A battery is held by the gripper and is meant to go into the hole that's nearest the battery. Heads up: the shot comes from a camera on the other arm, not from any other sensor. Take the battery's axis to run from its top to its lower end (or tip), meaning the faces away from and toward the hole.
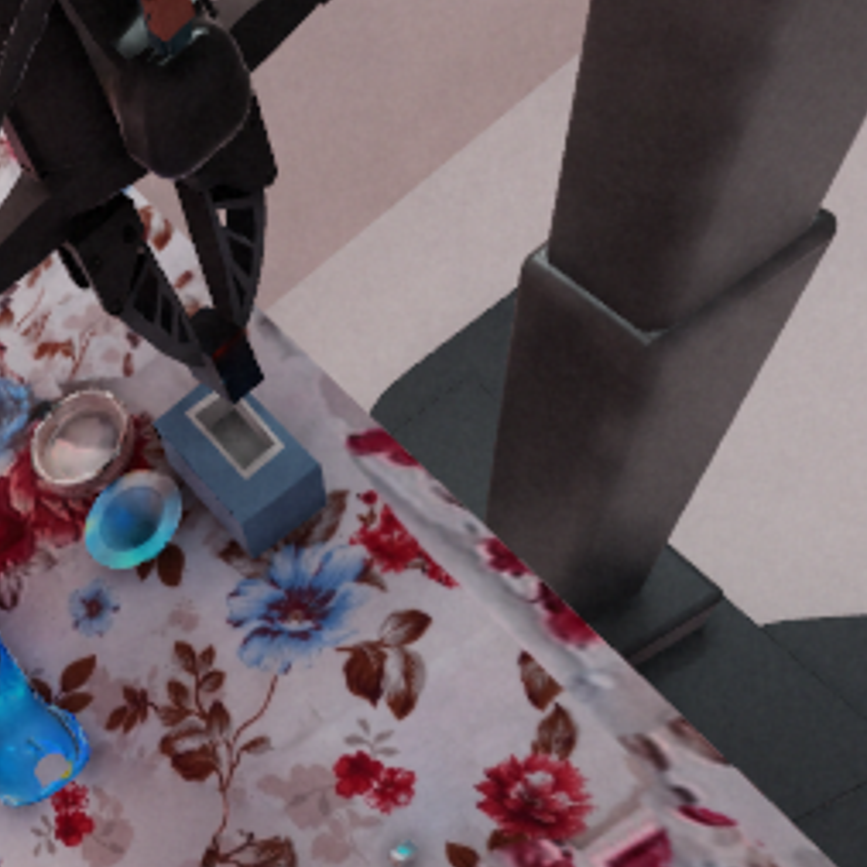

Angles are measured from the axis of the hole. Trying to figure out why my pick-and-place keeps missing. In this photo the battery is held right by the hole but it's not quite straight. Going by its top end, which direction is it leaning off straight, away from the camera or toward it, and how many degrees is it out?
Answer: Away from the camera, 20.6°

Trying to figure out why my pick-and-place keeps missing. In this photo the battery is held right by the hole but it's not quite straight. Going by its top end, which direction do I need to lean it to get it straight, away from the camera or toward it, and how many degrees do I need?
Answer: Toward the camera, 20.6°

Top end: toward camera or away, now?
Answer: away

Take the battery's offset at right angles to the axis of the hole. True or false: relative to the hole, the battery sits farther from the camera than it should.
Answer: False

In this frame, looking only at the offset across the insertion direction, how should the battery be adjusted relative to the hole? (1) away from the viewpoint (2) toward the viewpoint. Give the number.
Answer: 1

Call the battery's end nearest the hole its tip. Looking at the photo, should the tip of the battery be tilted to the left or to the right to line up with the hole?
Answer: To the left.

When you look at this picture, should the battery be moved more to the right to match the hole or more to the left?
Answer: left
